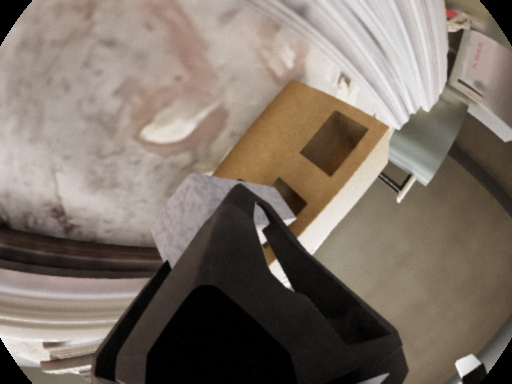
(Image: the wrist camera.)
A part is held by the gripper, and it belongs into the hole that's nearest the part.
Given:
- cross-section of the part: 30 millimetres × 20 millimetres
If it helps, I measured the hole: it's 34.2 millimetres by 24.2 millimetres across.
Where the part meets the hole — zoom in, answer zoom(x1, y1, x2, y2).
zoom(150, 100, 350, 300)
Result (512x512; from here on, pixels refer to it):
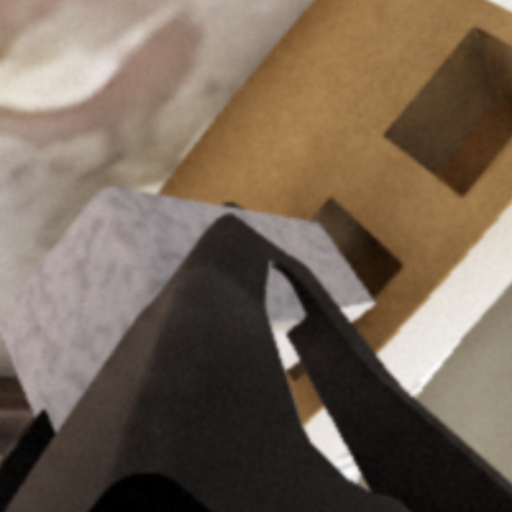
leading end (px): [295, 305]
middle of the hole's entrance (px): [313, 288]
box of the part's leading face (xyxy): [224, 222, 377, 381]
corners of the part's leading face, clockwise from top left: [224, 306], [321, 222], [377, 302], [270, 381]
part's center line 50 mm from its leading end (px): [116, 326]
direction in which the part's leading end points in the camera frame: [0.50, 0.05, 0.86]
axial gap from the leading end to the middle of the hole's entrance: 5.2 mm
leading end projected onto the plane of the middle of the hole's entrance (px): [307, 308]
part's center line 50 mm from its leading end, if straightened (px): [108, 250]

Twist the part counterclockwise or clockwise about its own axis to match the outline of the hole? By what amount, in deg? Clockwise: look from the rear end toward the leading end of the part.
counterclockwise, 12°

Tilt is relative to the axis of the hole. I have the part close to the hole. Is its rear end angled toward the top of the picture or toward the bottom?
Bottom

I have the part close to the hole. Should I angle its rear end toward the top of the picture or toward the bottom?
Top

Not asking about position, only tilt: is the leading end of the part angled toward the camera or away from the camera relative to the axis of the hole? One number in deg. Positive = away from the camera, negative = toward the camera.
+6

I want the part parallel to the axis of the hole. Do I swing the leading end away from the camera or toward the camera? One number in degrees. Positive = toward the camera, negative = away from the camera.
+6

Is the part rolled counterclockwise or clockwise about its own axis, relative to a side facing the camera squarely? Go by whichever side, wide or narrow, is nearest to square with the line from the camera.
counterclockwise
